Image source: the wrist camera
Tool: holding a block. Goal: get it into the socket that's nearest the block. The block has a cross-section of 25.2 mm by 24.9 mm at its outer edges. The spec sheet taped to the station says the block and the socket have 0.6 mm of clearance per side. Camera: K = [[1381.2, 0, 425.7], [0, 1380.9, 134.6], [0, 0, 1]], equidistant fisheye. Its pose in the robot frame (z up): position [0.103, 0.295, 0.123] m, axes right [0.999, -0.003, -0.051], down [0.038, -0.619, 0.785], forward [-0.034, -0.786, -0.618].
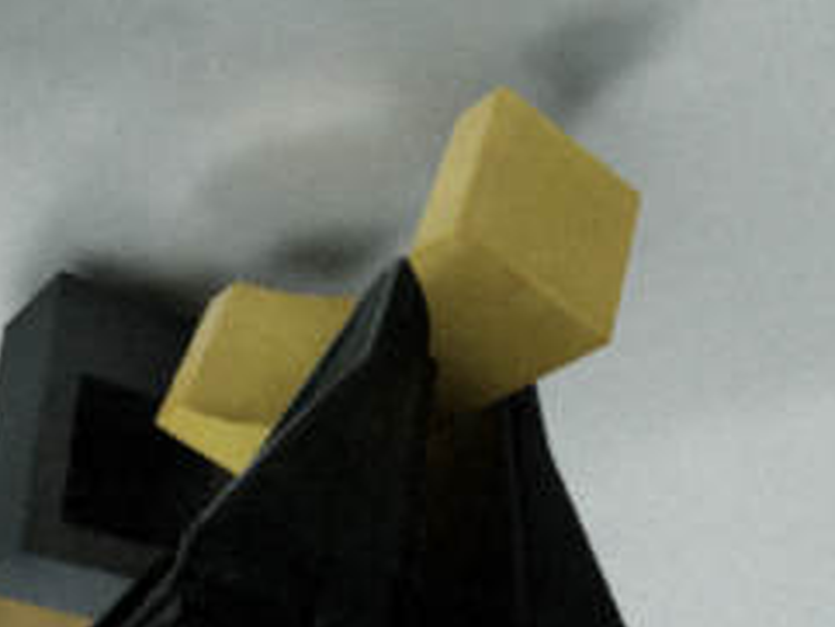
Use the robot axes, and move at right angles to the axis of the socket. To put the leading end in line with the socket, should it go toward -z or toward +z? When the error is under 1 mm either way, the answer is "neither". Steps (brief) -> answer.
Move toward the bottom of the picture ≈ -0.1 mm, along [0.58, -0.45, 0.68]
Move further from the camera ≈ -12.3 mm, along [0.54, -0.41, -0.73]
z: -0.1 × 0.68 + -12.3 × -0.73 = 8.9 mm
=> +z
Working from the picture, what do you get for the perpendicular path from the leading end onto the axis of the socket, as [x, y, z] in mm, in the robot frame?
[-6.7, 5.1, 8.9]
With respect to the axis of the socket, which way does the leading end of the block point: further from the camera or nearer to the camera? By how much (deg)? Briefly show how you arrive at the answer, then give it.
Leading end at [245, 401]
50 mm back along its center line: [432, 287]
If it were straight, that would be at [436, 277]
The difference has a component of 8.3 px nearer to the camera
At about 5.16 px/mm, that's 8.3 / 5.16 = 1.6 mm
Its rear end leans asin(1.6 / 50) = 2° that way, so its leading end points further from the camera
=> Further, 2°
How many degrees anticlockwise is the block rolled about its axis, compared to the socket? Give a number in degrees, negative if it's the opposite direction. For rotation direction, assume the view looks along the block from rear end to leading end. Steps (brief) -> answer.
Across its leading end, its midline runs from [182, 360] to [306, 441]
Matched to the socket, that would run from [176, 379] to [310, 422]
So it's rolled about 17° clockwise
=> -17
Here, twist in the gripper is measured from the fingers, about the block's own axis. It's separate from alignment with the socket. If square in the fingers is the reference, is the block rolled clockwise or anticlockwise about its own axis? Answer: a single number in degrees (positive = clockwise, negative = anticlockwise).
2
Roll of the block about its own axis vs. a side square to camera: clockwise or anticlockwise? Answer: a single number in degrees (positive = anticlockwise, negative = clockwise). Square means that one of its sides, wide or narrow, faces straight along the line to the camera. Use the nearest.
31
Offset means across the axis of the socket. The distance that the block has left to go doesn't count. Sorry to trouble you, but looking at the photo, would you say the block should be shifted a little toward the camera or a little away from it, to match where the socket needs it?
toward
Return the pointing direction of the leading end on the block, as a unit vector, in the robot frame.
[-0.60, -0.80, -0.04]
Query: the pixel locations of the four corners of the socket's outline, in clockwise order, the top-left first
[80, 371], [217, 416], [205, 560], [60, 521]
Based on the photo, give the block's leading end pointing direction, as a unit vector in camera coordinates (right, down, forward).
[-0.59, 0.44, 0.67]
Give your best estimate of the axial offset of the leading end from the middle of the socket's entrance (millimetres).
17.2 mm
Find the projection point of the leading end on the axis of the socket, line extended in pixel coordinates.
[192, 434]
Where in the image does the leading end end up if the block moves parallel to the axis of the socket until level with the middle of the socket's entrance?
[193, 434]
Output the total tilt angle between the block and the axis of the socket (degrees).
2°
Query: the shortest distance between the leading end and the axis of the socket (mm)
12.3 mm
